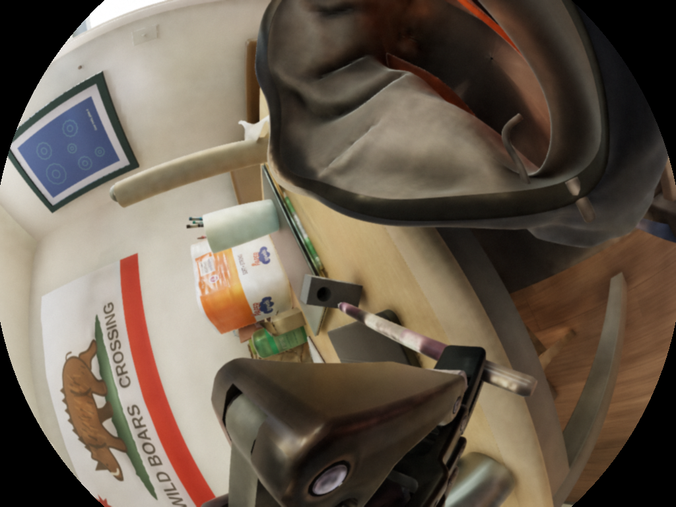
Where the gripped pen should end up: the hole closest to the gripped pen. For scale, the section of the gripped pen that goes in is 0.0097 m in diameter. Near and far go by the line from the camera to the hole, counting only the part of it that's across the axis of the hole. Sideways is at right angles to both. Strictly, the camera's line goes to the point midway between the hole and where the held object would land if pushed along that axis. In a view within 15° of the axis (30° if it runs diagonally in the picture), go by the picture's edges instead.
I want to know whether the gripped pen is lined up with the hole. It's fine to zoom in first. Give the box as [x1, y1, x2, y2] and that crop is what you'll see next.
[280, 250, 380, 350]
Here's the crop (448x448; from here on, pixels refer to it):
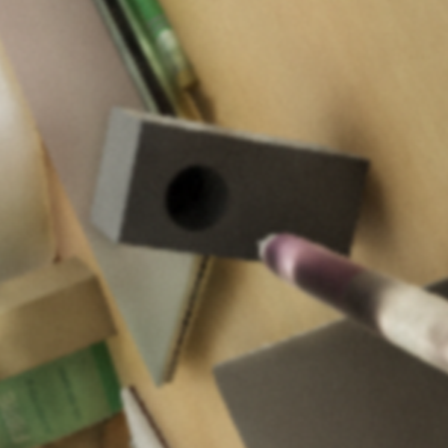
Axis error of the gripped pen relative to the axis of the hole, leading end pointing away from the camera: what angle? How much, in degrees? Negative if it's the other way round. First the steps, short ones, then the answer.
Leading end at (259,242)
50 mm back along its center line: (379,302)
If it were straight, that would be at (371,306)
The difference has a component of 4.2 px farther from the camera
At about 4.56 px/mm, that's 4.2 / 4.56 = 0.9 mm
Its rear end leans asin(0.9 / 50) = 1° that way, so its leading end points closer to the camera
Final answer: -1
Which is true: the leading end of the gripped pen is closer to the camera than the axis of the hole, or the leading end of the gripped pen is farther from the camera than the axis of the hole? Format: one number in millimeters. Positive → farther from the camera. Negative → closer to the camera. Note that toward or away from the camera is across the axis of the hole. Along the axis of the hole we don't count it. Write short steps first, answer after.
Leading end at (259,242), hole at (197,198)
Gap along the axis ≈ 18.4 mm
Pushed straight in, it lands at (228,224)
Its miss has a component of 39.6 px farther from the camera
Scale that way ≈ 3.89 px/mm
Offset = 39.6 / 3.89 = 10.2 mm
Final answer: 10.2
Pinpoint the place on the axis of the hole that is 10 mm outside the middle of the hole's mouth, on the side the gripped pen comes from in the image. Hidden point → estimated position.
(213,207)
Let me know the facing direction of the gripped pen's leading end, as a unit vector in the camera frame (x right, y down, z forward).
[-0.43, -0.03, 0.90]
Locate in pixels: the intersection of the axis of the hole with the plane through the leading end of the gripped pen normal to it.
(227,215)
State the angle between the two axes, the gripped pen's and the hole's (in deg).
2
